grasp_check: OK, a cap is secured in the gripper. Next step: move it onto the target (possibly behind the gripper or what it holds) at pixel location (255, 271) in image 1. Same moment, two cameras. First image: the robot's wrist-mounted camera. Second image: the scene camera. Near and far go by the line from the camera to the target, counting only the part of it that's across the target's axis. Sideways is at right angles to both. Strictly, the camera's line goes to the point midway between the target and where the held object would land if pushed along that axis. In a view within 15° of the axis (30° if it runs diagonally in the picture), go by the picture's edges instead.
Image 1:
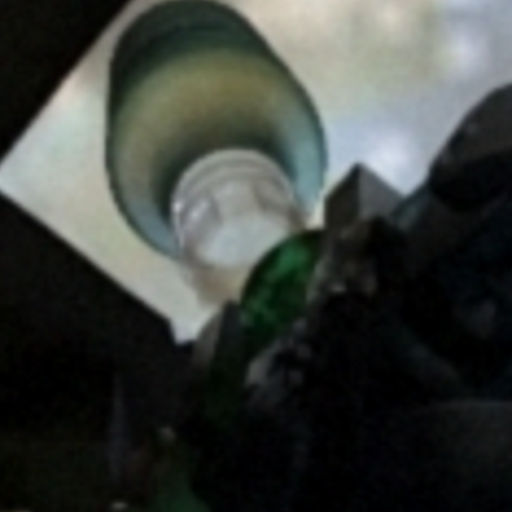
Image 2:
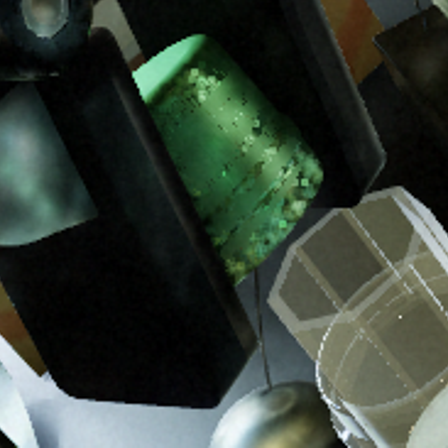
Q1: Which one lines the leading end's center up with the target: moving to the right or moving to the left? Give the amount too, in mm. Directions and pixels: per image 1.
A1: 7.9 mm left

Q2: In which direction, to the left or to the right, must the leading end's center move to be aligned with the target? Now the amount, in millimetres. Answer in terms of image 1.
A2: 7.9 mm left

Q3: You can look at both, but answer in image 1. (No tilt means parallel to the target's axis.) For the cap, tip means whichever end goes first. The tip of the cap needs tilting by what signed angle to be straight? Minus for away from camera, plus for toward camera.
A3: -13°

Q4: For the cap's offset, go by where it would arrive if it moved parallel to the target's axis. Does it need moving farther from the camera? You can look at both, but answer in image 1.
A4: No.

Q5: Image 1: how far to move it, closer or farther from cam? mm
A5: closer, 4.0 mm
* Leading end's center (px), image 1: (320, 296)
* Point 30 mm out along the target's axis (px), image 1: (283, 354)
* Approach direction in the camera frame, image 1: [-0.14, -0.28, 0.95]
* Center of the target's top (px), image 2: (347, 257)
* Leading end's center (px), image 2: (234, 242)
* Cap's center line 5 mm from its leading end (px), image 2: (204, 208)
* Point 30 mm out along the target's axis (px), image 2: (192, 54)
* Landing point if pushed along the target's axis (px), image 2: (279, 298)
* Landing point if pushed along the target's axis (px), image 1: (310, 274)
